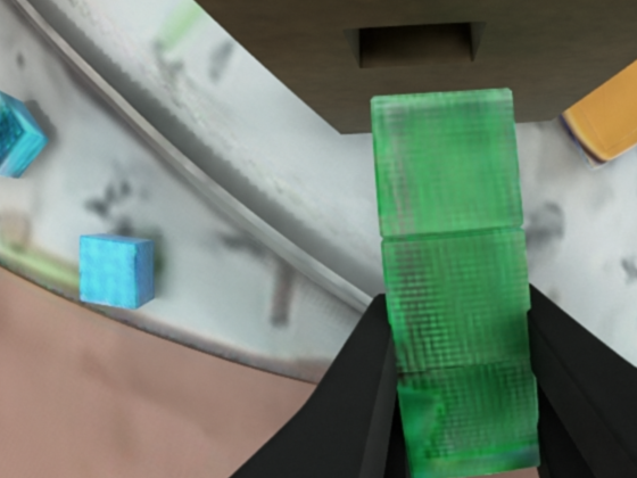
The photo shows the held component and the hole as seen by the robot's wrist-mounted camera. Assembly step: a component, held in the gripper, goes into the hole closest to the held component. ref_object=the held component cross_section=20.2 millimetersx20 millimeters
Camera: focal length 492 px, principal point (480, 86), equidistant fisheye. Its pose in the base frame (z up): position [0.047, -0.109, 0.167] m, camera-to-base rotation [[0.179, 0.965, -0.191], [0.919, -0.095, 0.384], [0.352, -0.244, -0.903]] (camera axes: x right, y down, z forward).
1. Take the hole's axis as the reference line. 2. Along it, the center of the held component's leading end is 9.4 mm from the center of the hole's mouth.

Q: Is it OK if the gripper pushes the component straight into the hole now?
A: No. Tilt the component's back end 3° toward the viewer, pivoting on its leading end. Shift the component 3 mm to the left. Then slide it straight in.

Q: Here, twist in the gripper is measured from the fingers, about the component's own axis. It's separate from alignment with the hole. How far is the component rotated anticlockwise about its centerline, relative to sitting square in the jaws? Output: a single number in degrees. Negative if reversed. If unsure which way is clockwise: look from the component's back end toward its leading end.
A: -1

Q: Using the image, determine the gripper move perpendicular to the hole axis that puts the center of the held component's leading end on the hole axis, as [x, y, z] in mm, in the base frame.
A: [-0.3, -3.1, -0.7]

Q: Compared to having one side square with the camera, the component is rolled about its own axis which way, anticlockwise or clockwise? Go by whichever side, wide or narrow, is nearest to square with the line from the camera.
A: Clockwise

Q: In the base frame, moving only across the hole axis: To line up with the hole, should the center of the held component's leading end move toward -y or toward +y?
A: -y

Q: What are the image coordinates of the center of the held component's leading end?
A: (438, 102)

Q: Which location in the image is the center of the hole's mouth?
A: (415, 47)

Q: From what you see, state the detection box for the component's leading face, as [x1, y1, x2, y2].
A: [370, 87, 512, 114]

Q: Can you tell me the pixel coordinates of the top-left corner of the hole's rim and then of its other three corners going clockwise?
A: (341, 29), (487, 21), (473, 62), (359, 68)

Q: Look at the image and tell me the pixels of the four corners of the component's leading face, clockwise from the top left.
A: (370, 95), (512, 87), (491, 107), (380, 114)

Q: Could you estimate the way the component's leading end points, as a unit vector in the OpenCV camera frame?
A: [-0.08, -0.98, 0.18]

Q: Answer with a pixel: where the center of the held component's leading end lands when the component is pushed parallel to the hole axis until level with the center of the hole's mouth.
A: (434, 46)
